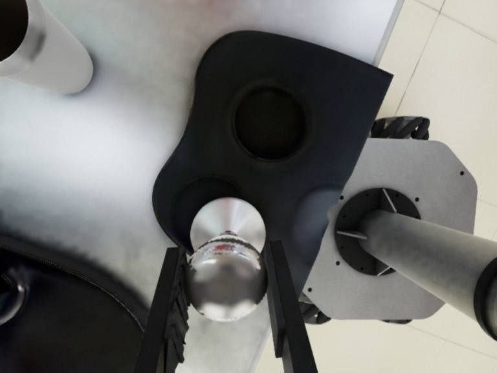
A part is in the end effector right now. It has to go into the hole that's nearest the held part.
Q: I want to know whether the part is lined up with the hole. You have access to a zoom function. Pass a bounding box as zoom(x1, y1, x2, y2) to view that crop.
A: zoom(140, 150, 340, 350)
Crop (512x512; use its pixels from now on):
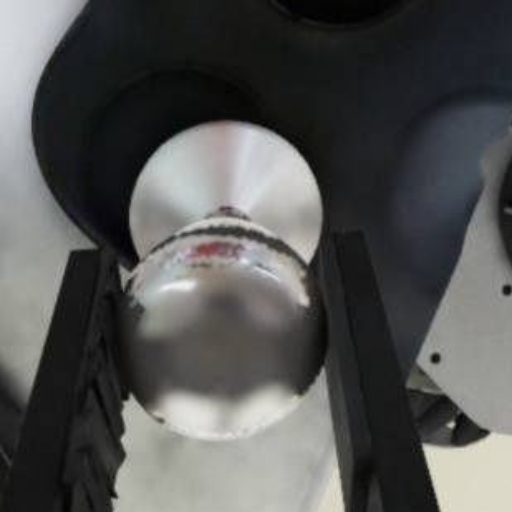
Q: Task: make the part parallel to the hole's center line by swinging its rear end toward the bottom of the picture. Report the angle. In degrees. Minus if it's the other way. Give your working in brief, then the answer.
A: Leading end at [227, 212]
50 mm back along its center line: [224, 280]
If it were straight, that would be at [223, 266]
The difference has a component of 14.5 px toward the bottom of the picture
At about 4.16 px/mm, that's 14.5 / 4.16 = 3.5 mm
Its rear end leans asin(3.5 / 50) = 4° that way, so its leading end points toward the top of the picture
Answer: -4
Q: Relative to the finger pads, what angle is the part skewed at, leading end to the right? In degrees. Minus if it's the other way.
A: -1
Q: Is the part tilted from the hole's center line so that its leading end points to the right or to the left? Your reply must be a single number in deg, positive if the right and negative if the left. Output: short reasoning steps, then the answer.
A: Leading end at [227, 212]
50 mm back along its center line: [224, 280]
If it were straight, that would be at [223, 266]
The difference has a component of 0.5 px to the right
At about 4.25 px/mm, that's 0.5 / 4.25 = 0.1 mm
Its rear end leans asin(0.1 / 50) = 0° that way
Answer: 0
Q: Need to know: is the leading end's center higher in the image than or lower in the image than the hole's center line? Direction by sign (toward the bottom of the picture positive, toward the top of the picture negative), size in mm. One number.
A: 12.0
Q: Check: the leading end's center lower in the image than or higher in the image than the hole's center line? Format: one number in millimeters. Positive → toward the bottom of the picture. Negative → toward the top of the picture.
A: 12.0
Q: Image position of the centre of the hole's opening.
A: [183, 168]
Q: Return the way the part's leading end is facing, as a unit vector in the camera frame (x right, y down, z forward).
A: [-0.06, -0.15, 0.99]
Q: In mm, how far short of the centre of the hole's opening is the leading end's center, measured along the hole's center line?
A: Can't tell exactly when looking along the axis: probably 0 to 24 mm. A side view would help.
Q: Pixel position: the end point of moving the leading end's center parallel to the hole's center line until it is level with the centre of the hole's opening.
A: [227, 204]
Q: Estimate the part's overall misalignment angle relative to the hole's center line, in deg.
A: 4 deg
